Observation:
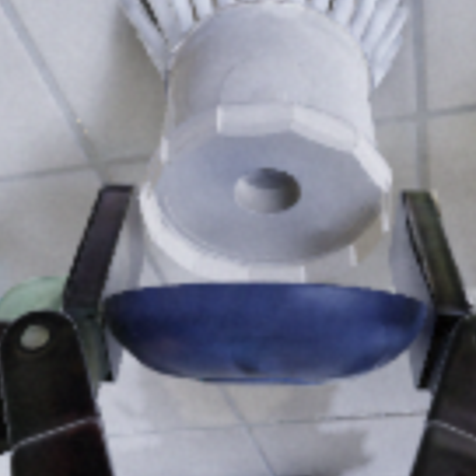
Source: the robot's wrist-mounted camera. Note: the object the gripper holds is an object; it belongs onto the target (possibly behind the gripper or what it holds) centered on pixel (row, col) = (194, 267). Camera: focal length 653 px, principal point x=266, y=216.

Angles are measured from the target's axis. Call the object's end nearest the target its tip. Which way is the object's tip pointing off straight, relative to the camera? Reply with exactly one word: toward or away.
toward
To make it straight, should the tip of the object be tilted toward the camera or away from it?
The tip should be tilted 25.9° away from the camera.
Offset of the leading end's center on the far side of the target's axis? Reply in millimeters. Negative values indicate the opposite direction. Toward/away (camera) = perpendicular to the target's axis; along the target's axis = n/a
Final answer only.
0.3
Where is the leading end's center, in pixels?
x=264, y=305
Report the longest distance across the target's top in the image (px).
241 px
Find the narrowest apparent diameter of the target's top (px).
164 px
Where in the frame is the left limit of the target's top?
x=146, y=192
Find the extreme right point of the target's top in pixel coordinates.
x=388, y=196
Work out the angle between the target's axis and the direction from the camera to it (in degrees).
47.0°
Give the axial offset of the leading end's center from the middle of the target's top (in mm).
28.0 mm
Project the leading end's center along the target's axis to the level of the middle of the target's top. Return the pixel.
x=266, y=195
